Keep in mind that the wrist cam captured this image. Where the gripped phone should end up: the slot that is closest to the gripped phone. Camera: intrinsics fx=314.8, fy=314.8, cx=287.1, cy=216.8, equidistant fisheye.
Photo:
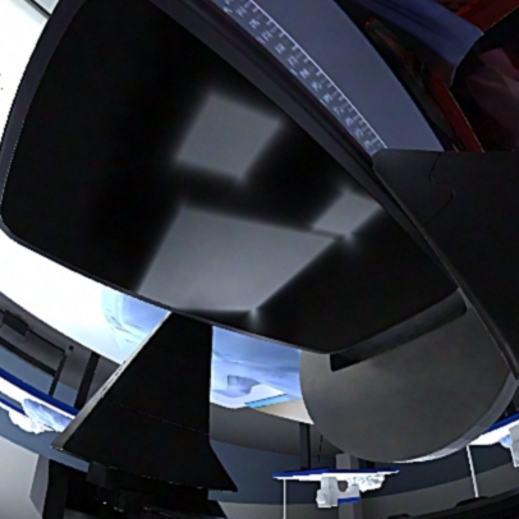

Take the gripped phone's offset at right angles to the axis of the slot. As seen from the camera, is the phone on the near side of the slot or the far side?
near
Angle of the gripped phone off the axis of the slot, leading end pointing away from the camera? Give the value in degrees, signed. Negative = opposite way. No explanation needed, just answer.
9
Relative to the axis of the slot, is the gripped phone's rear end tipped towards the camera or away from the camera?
towards
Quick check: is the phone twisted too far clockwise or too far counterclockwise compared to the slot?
counterclockwise
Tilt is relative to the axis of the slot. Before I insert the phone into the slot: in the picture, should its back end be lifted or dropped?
Lifted
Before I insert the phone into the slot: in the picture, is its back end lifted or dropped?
Dropped
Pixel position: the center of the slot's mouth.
(392, 335)
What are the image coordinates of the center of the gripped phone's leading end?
(392, 317)
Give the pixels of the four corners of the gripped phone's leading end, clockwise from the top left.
(337, 334), (446, 274), (456, 294), (341, 353)
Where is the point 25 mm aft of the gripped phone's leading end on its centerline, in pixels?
(369, 305)
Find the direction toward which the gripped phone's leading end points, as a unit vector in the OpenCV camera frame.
[0.67, 0.45, 0.60]
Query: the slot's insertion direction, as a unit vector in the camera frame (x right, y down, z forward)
[0.69, 0.57, 0.45]
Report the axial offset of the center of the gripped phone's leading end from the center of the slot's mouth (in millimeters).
12.7
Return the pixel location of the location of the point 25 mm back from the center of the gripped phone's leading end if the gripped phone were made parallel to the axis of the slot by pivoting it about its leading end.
(366, 297)
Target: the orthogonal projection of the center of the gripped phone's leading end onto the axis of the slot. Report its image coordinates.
(380, 327)
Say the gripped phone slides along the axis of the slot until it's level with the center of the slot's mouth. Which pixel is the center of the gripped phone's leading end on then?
(403, 325)
